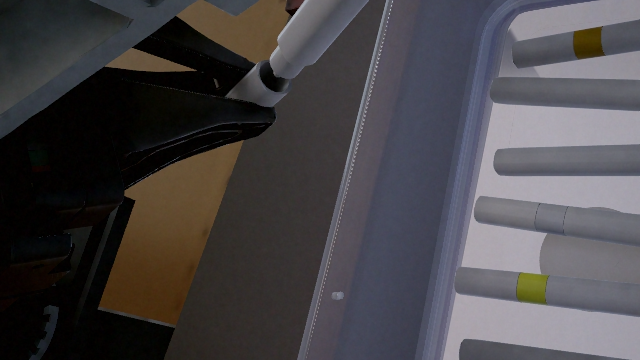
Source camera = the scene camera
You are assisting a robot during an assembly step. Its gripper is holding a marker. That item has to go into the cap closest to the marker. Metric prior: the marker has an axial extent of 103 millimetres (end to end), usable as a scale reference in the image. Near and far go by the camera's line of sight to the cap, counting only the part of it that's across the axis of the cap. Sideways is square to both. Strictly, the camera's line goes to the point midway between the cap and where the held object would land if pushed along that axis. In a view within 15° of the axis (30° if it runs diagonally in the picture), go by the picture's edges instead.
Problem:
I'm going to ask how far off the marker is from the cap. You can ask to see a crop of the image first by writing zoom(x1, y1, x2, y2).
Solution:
zoom(200, 0, 340, 140)
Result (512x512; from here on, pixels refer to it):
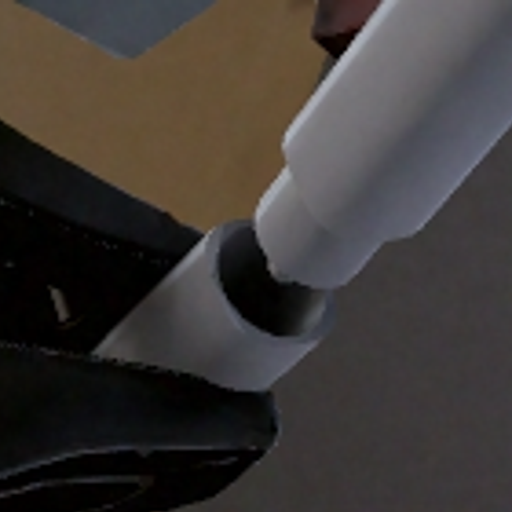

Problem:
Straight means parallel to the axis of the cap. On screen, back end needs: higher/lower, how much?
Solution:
Lower, 5°

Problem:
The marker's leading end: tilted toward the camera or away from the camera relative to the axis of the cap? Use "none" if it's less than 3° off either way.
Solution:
none

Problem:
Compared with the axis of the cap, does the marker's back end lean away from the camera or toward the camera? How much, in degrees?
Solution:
Toward, 2°

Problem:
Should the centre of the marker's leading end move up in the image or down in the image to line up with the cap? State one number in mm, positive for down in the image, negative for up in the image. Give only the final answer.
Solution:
0.0

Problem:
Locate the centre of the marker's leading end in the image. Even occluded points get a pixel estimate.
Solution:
[278, 274]

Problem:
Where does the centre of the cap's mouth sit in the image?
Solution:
[271, 281]

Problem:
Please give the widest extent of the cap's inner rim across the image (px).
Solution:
126 px

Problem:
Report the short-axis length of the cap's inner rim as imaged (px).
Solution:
90 px

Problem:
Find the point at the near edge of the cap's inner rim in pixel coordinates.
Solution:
[237, 313]

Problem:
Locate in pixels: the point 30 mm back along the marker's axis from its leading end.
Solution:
[437, 77]

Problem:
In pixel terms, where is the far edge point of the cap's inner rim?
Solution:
[305, 250]

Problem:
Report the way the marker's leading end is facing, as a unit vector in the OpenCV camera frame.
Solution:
[-0.47, 0.40, 0.79]

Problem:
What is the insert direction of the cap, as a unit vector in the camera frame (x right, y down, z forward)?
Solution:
[-0.55, 0.35, 0.76]

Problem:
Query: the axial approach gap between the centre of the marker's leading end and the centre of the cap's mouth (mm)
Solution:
0.8 mm

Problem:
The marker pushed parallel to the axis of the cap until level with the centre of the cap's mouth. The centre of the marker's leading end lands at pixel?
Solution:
[274, 279]

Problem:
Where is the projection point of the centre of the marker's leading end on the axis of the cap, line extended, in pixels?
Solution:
[276, 277]
